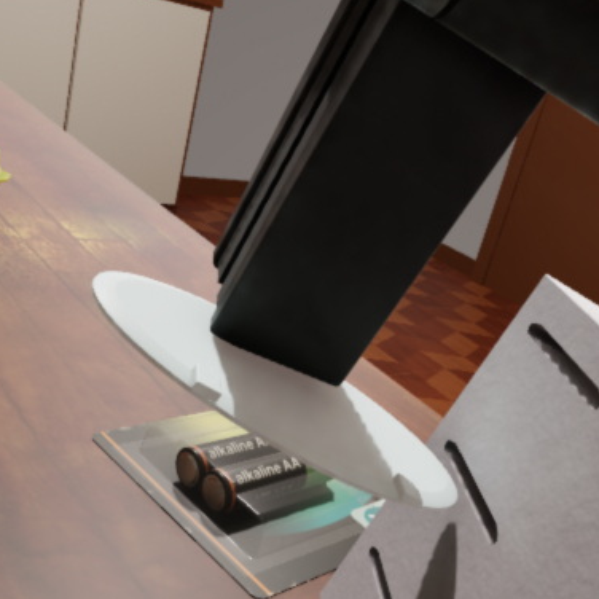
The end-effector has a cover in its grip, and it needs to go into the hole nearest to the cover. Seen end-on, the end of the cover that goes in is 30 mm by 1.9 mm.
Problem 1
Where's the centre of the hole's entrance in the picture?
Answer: (469, 486)
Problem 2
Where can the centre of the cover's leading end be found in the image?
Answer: (453, 484)
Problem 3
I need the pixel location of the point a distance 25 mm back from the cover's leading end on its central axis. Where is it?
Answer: (340, 421)
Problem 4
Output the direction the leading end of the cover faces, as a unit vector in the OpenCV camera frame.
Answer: [0.76, 0.48, 0.44]
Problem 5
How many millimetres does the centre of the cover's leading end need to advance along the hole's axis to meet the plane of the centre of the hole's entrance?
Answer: 2 mm
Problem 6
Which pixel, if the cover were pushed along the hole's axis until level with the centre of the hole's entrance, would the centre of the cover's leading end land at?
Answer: (461, 488)
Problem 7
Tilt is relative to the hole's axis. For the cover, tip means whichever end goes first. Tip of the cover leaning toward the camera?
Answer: No
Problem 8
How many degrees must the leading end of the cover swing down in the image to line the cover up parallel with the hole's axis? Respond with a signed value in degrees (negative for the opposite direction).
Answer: -4
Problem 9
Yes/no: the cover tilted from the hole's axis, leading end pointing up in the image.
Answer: No
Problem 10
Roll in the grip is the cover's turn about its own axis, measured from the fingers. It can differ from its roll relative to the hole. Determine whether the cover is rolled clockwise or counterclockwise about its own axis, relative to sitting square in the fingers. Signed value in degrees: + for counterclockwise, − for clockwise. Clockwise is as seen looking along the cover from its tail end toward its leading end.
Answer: 6
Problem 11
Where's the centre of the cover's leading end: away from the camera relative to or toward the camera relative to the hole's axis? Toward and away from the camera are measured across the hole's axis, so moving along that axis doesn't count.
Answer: Away
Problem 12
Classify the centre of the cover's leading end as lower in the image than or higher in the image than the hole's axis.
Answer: Lower
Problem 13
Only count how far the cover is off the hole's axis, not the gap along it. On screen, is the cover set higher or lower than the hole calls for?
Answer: lower
